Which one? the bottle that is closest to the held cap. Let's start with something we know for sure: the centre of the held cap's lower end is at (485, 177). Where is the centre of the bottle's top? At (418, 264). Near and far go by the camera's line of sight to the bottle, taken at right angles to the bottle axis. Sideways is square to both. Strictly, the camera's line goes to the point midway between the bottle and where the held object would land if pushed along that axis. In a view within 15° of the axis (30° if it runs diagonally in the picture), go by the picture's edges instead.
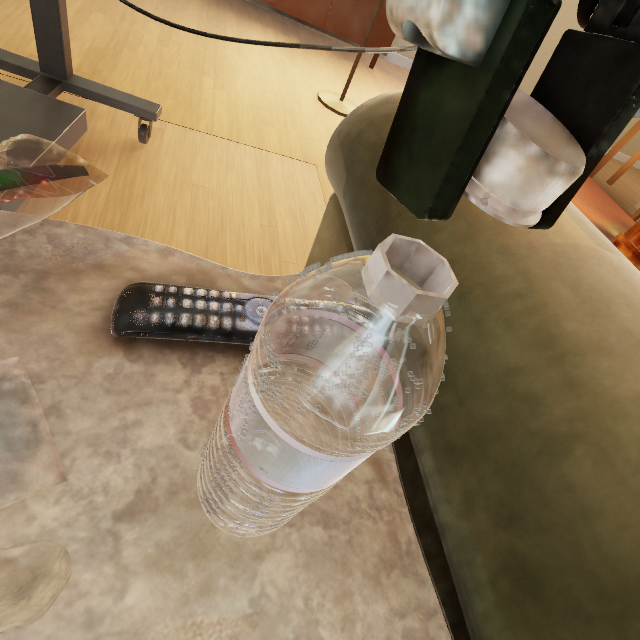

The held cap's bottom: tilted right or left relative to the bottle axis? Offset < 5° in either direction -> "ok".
left
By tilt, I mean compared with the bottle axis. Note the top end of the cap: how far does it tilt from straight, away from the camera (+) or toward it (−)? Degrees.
-3.5°
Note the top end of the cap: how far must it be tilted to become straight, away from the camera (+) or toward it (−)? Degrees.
3.5°
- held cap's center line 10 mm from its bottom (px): (521, 139)
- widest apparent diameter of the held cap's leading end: 135 px
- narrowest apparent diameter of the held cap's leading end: 53 px
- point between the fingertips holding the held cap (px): (463, 205)
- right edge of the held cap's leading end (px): (537, 221)
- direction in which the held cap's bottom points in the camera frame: [-0.42, 0.51, 0.75]
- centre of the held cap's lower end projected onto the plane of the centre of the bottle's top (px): (419, 263)
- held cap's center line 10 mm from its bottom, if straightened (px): (517, 135)
